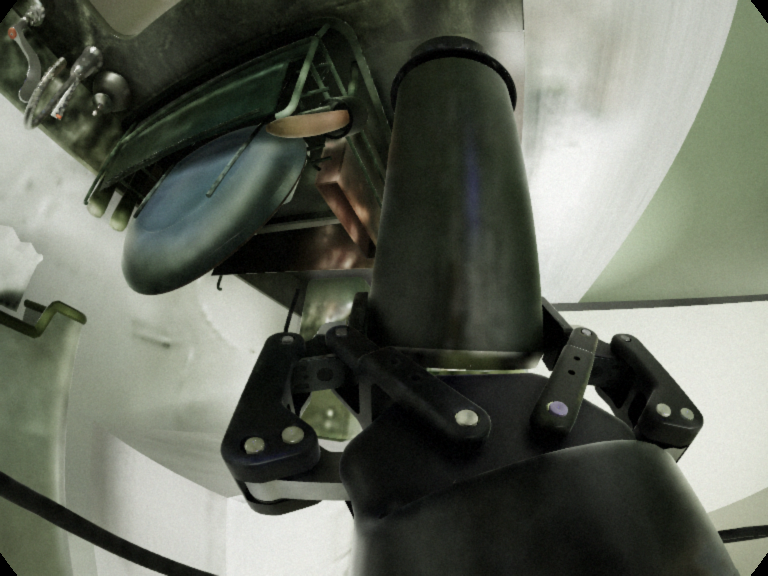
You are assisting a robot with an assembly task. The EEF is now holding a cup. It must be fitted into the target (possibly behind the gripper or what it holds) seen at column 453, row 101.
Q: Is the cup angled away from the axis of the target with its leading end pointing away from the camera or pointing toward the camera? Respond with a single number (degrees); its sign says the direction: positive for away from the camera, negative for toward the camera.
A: -11
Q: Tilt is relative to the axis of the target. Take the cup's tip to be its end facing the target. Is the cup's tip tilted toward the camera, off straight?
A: Yes.
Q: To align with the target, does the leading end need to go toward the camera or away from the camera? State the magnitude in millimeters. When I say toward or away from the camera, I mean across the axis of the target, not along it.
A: Away, 9.0 mm
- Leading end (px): (453, 98)
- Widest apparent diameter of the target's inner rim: 120 px
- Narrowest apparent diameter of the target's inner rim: 94 px
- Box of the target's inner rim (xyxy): [393, 50, 513, 144]
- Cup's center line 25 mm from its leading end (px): (455, 127)
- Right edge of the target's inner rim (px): (513, 100)
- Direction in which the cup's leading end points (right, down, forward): [0.07, -0.98, 0.19]
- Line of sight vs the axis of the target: 35 degrees
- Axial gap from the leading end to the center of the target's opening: 9.4 mm
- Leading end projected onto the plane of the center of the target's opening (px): (452, 91)
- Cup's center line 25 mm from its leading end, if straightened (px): (455, 122)
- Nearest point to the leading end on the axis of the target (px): (454, 109)
